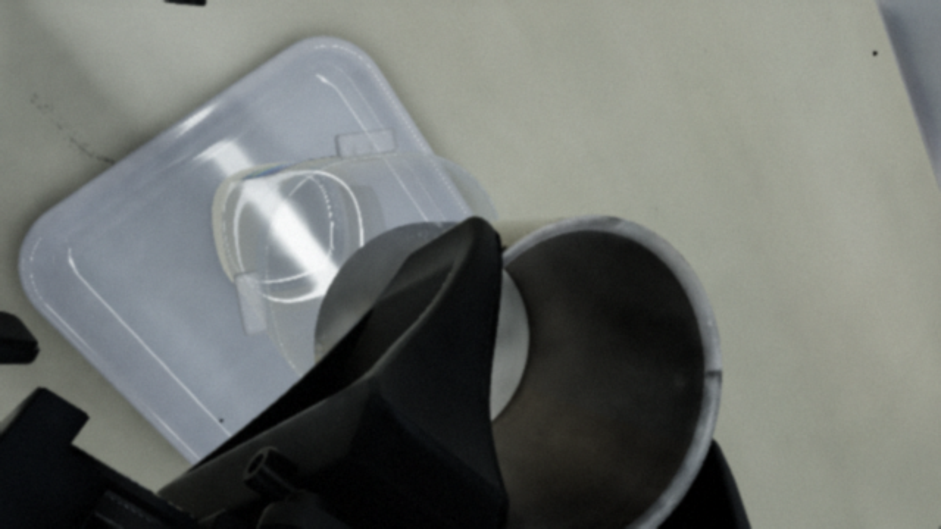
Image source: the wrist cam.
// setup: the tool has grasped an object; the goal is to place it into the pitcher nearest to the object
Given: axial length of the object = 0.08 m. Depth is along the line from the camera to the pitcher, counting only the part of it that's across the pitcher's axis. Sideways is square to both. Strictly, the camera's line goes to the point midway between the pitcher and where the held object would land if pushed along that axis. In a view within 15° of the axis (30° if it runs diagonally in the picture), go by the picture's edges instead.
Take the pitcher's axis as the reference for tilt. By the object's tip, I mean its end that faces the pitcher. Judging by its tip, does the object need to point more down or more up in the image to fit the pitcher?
up

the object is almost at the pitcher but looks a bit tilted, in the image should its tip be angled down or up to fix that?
its tip should be angled up.

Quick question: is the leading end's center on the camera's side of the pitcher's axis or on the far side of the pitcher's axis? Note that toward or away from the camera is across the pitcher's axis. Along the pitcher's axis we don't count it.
Far side

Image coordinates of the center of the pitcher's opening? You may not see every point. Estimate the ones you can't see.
(397, 278)

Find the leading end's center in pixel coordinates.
(428, 339)

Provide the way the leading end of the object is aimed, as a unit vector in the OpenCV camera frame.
[-0.47, -0.04, 0.88]

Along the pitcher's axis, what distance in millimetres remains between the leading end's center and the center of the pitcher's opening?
10.5 mm

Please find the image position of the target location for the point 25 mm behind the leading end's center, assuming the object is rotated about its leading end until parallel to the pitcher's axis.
(465, 361)

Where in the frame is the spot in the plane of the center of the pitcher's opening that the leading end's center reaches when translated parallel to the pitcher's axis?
(415, 331)
